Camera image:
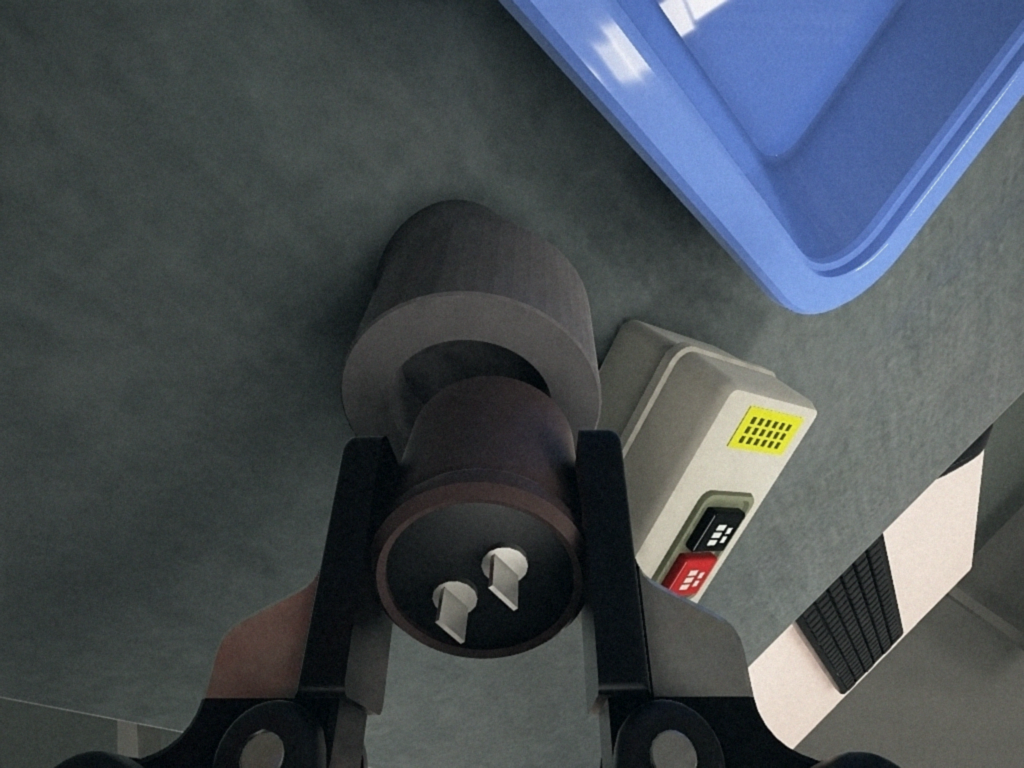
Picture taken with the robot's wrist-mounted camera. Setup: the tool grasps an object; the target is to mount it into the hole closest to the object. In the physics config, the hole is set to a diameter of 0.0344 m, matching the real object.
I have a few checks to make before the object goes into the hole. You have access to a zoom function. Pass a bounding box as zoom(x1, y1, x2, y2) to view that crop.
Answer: zoom(230, 188, 810, 768)
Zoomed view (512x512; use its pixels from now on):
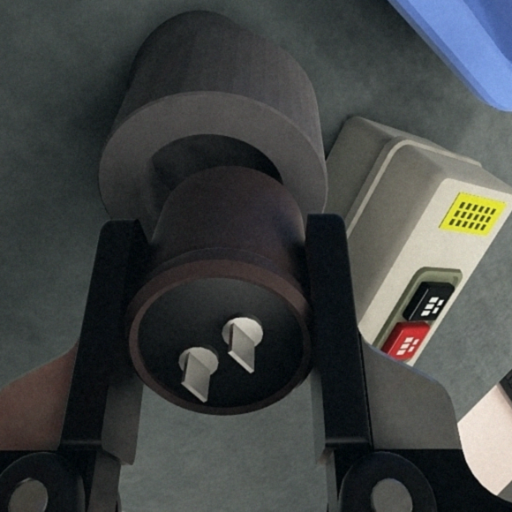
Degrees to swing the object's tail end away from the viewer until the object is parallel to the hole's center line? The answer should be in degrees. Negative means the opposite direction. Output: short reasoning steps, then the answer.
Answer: If it were straight, the object would be seen about 43° from end-on
It's seen about 31° from end-on
Its tail end leans 43 - 31 = 12° toward the viewer, so its leading end points away from the viewer
So: +12
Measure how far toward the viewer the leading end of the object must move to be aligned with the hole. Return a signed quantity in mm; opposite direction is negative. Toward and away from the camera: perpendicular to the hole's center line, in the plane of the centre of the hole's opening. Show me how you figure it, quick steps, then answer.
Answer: Leading end at (231, 228), hole at (212, 194)
Gap along the axis ≈ 7.5 mm
Pushed straight in, it lands at (233, 207)
Its miss has a component of 10.0 px away from the viewer
Scale that way ≈ 3.16 px/mm
Offset = 10.0 / 3.16 = 3.2 mm
So: +3.2
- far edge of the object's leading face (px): (224, 286)
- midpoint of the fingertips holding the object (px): (225, 237)
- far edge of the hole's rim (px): (207, 245)
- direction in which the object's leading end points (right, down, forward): [0.02, -0.41, 0.91]
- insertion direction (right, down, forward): [0.03, -0.61, 0.79]
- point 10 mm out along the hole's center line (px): (208, 223)
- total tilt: 13°
